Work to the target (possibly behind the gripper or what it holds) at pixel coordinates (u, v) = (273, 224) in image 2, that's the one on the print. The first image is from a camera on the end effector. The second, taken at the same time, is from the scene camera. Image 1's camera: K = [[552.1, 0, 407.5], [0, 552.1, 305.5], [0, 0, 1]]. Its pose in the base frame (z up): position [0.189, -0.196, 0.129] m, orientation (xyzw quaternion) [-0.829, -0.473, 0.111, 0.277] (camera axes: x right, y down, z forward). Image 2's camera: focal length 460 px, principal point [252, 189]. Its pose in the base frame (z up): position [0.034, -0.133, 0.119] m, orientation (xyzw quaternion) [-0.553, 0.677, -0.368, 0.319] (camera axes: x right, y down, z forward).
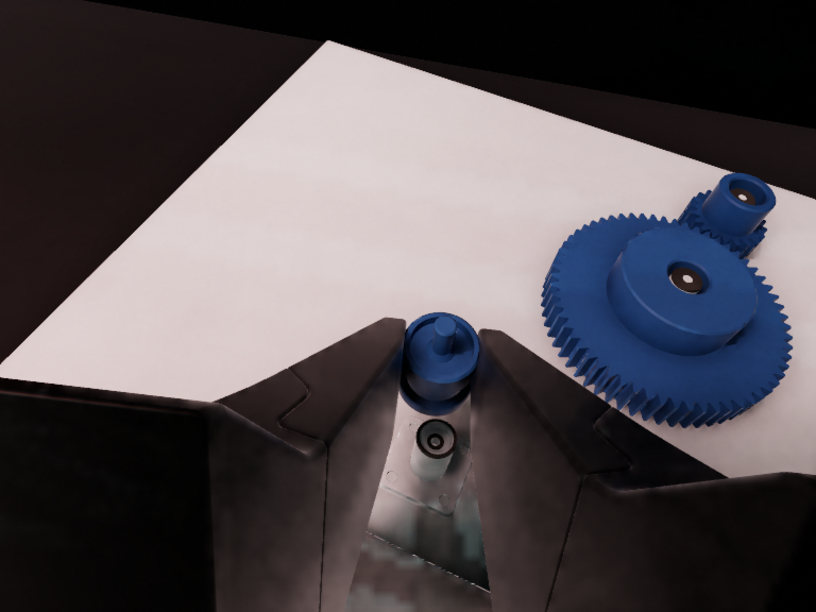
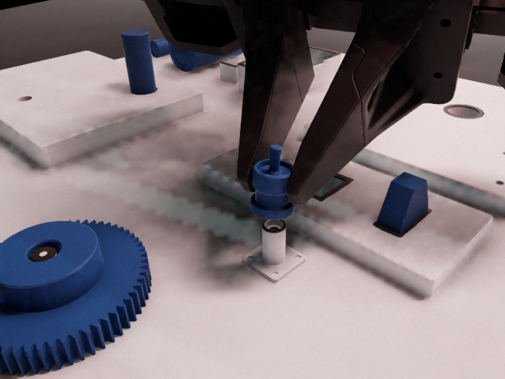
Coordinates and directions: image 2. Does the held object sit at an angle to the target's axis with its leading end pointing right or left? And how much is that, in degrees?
left, 3°

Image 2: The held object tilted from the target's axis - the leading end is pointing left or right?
left

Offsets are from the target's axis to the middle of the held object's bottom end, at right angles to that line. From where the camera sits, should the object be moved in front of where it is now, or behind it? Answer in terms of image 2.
behind

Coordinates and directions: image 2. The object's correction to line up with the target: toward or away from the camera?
Away

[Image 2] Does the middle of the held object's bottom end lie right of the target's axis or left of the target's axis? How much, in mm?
left, 0.7 mm

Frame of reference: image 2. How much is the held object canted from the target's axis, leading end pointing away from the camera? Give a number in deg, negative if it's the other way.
-3

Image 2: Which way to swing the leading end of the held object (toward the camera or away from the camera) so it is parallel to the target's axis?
away
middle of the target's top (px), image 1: [436, 437]
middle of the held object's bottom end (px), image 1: [434, 380]
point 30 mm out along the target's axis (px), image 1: [460, 366]
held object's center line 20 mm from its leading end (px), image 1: [444, 330]
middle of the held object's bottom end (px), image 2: [271, 208]
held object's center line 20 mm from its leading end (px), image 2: [275, 152]
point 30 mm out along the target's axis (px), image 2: [273, 147]
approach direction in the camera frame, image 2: [0.03, 0.85, 0.53]
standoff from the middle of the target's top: 11.5 mm
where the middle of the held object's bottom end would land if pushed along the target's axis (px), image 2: [272, 236]
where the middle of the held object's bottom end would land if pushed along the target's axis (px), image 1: [427, 405]
